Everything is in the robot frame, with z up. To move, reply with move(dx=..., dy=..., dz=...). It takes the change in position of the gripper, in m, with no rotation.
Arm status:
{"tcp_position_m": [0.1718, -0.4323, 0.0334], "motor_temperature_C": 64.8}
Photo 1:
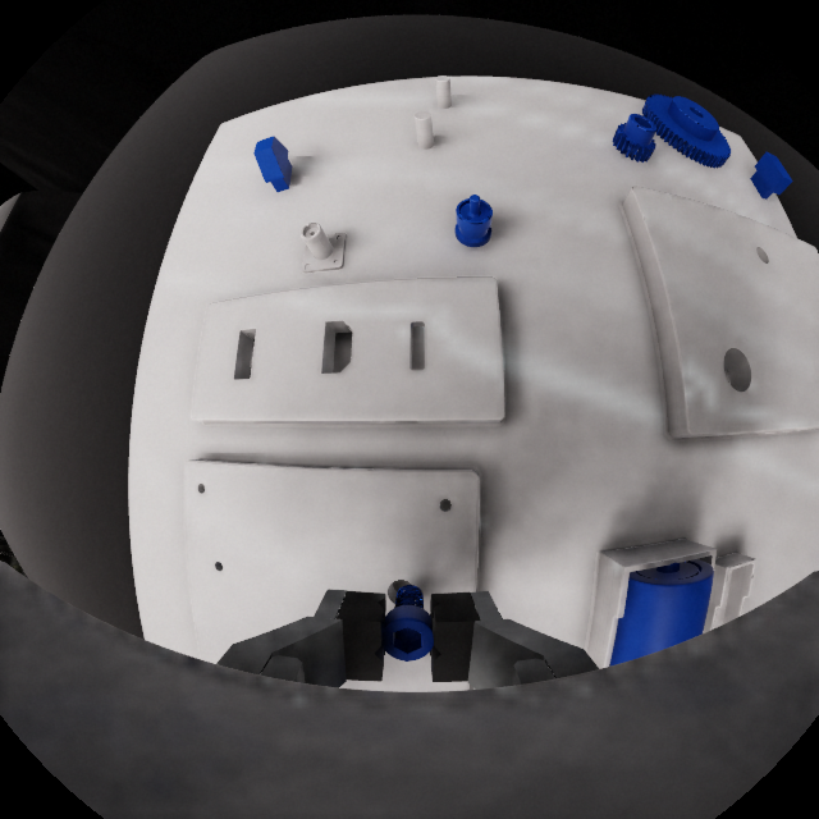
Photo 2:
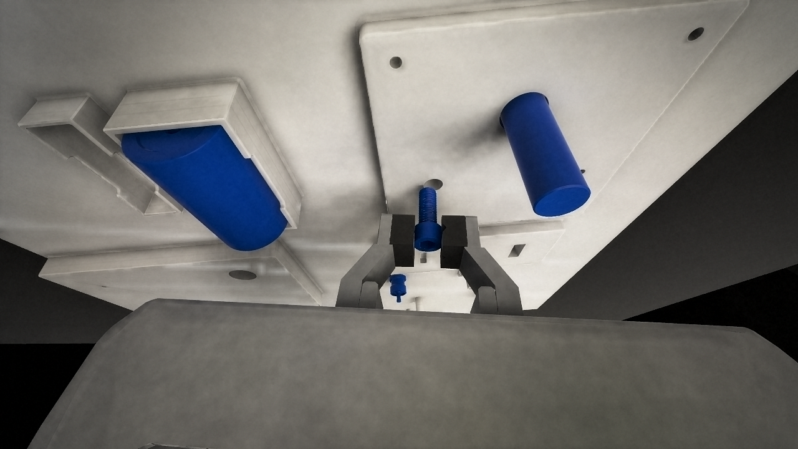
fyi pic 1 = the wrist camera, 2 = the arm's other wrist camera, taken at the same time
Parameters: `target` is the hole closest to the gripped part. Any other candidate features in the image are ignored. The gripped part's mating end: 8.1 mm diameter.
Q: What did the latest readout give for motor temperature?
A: 64.8 C

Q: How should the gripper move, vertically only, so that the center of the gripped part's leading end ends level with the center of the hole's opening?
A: move(dx=0.0000, dy=0.0000, dz=-0.0036)

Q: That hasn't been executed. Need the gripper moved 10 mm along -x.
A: move(dx=-0.0100, dy=0.0000, dz=0.0000)
